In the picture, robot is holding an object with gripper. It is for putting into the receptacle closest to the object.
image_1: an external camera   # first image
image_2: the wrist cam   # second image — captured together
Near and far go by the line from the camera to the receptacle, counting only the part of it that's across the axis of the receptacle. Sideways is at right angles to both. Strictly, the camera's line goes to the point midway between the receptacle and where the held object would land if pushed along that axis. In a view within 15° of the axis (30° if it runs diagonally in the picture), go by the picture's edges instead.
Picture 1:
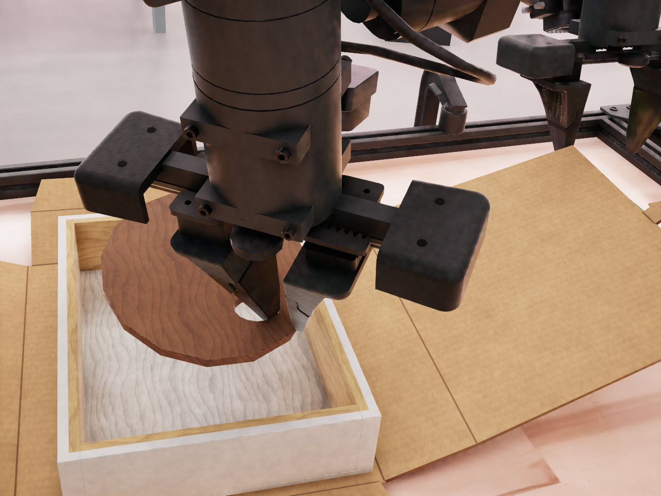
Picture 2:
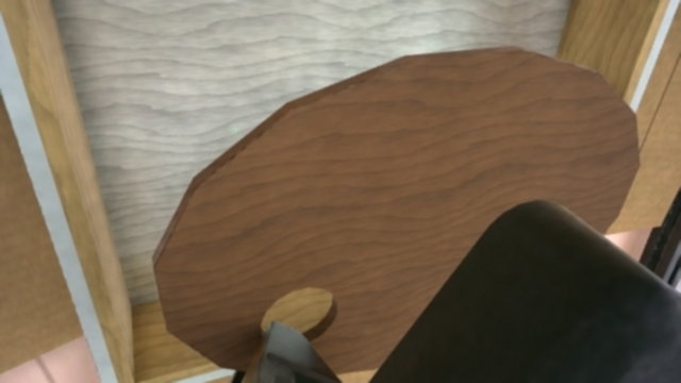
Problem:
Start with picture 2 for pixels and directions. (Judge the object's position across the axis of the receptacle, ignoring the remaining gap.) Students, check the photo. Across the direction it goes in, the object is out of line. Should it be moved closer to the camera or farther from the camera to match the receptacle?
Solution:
Closer
